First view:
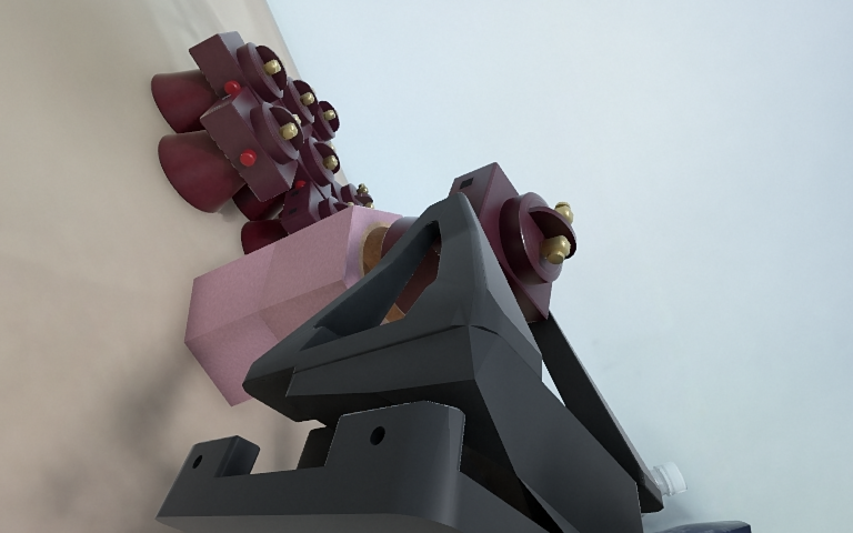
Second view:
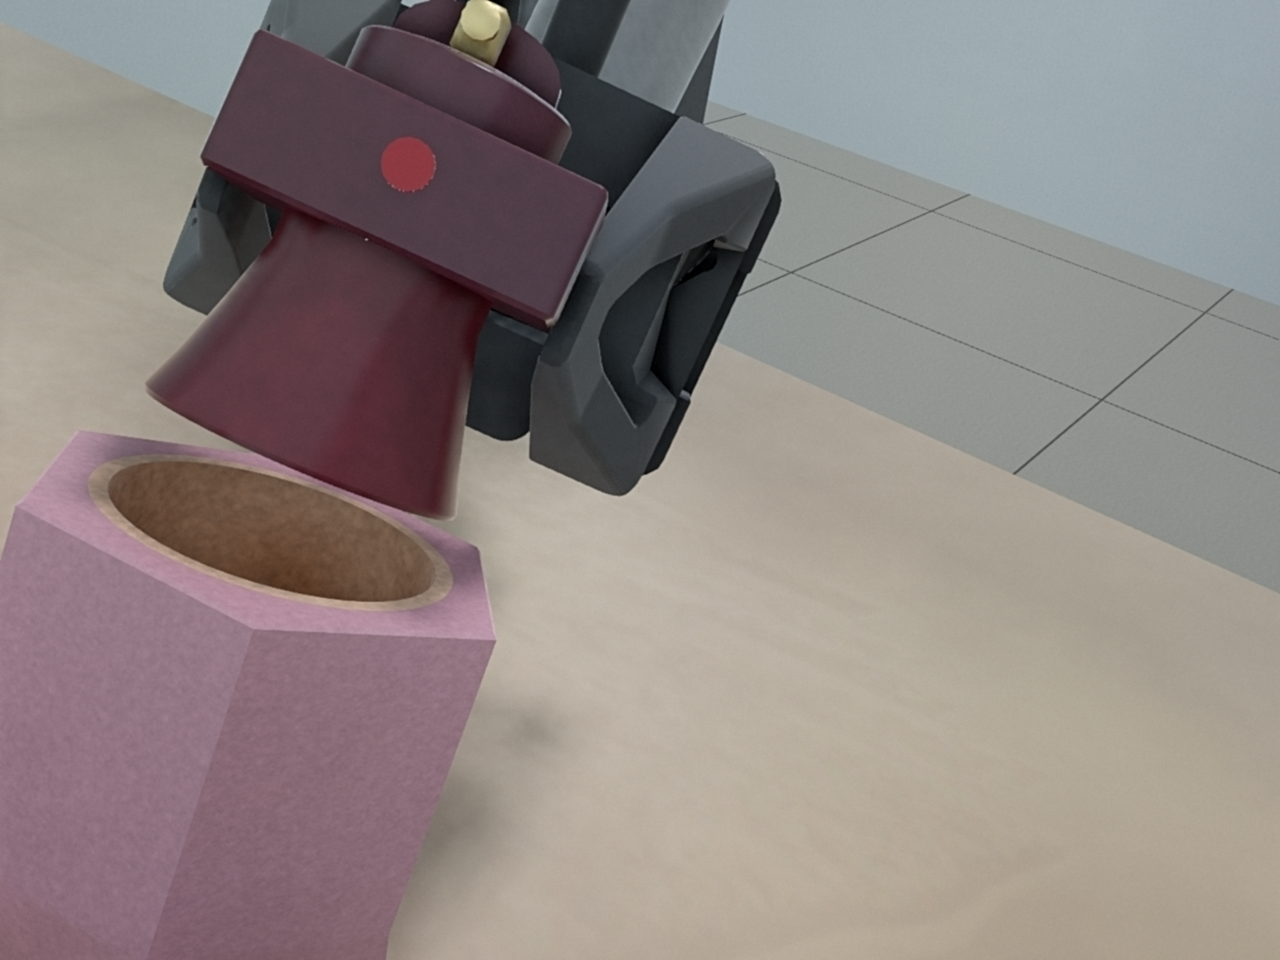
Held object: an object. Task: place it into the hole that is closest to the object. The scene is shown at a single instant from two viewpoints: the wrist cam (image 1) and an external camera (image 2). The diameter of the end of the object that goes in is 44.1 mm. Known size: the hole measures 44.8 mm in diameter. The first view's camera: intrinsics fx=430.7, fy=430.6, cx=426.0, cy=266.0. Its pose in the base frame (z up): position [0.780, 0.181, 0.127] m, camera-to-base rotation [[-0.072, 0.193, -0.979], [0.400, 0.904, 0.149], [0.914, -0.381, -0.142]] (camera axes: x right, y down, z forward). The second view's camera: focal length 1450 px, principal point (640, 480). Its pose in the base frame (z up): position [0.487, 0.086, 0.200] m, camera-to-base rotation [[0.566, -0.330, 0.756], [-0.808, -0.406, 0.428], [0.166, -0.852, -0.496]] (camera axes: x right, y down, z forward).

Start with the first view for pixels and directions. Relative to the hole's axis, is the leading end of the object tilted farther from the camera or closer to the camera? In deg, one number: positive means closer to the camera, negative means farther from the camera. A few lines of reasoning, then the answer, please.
If it were straight, the object would be seen about 61° from end-on
It's seen about 51° from end-on
Its rear end leans 61 - 51 = 10° closer to the camera, so its leading end points farther from the camera
Answer: -10
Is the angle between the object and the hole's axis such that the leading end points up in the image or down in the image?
Up
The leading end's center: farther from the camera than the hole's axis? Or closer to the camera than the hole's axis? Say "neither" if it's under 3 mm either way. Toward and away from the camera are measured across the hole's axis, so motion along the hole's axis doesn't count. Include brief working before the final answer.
The first view: leading end at (419, 269), hole at (397, 277)
The second view: leading end at (303, 453), hole at (277, 527)
Let g be the gap along the axis, d the offset away from the first view's camera, and s the offset downward in the first view
s ≈ -0.2 mm
In the first view it looks 9.3 mm out along the axis: 0.85 g + 0.52 d = 9.3
In the second view it looks 10.4 mm out along the axis: 0.95 g - 0.21 d + 0.24 s = 10.4
Solving: g = 11.0 mm, d = -0.1 mm
Answer: neither
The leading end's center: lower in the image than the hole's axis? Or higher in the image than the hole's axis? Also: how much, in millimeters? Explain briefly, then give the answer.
Leading end at (419, 269), hole at (397, 277)
Gap along the axis ≈ 11.0 mm
Pushed straight in, it lands at (397, 276)
Its miss has a component of 0.5 px up in the image
Scale that way ≈ 2.39 px/mm
Offset = 0.5 / 2.39 = 0.2 mm
Answer: Higher, 0.2 mm
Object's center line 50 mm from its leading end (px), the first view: (531, 239)
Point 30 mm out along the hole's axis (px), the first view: (460, 255)
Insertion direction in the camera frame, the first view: [-0.84, 0.29, 0.46]
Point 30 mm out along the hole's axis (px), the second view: (344, 320)
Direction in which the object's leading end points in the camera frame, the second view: [-0.41, 0.91, 0.03]
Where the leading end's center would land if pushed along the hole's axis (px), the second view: (279, 528)
